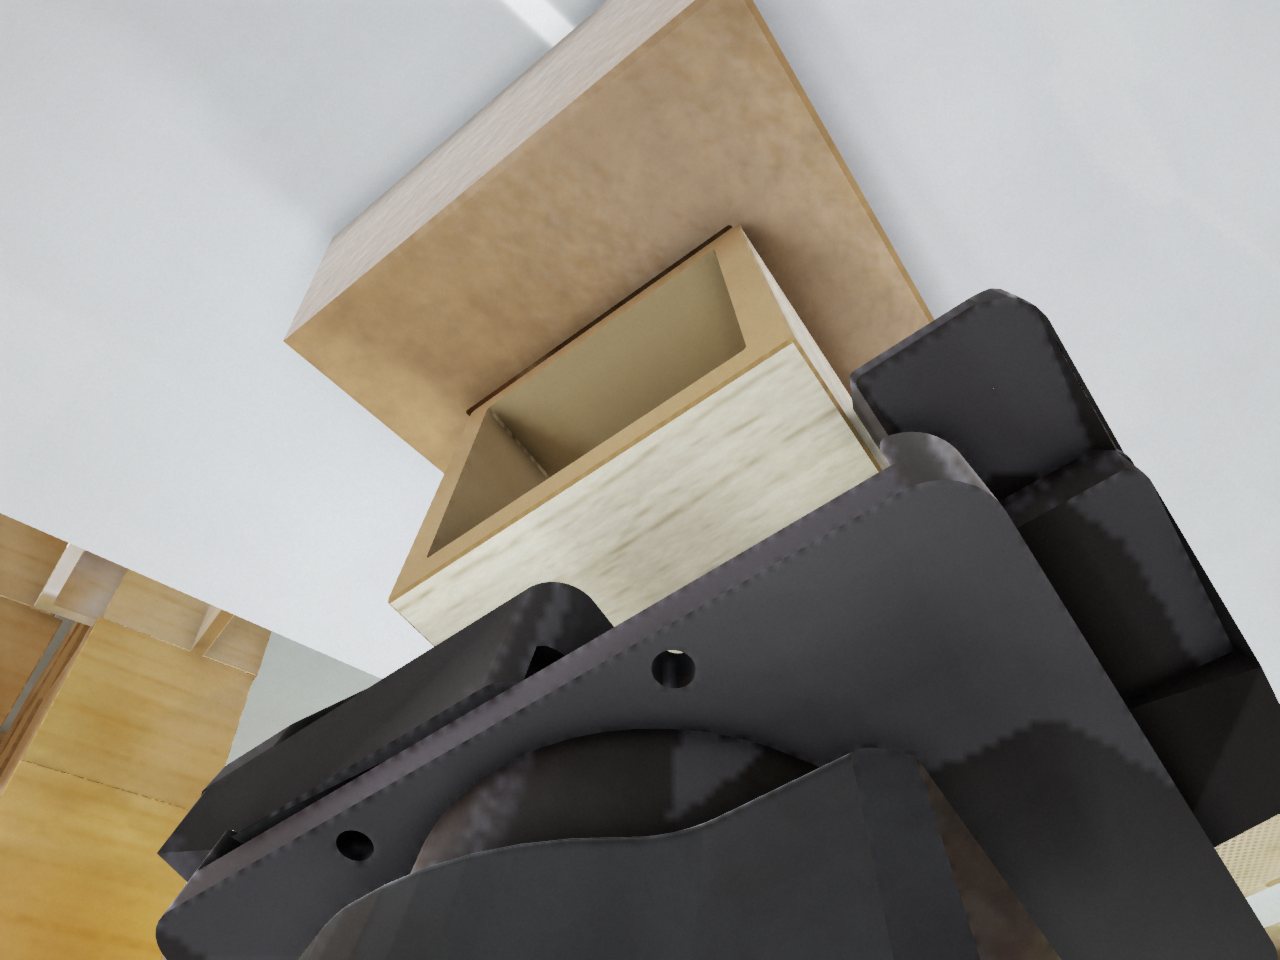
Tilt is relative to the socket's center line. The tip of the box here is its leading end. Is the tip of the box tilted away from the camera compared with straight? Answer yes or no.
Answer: yes
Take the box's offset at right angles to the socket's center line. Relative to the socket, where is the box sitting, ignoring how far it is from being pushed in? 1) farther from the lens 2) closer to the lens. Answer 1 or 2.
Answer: 2
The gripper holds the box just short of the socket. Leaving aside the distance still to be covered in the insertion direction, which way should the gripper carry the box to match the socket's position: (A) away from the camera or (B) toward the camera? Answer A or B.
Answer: A
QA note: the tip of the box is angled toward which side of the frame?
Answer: Right
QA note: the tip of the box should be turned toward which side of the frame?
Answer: Left
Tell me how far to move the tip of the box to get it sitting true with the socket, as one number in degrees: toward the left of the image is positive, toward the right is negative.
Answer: 2°
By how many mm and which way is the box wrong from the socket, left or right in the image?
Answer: 1.2 mm right
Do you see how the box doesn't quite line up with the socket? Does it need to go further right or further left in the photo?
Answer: It needs to go further left.
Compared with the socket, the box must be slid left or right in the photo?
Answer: Left
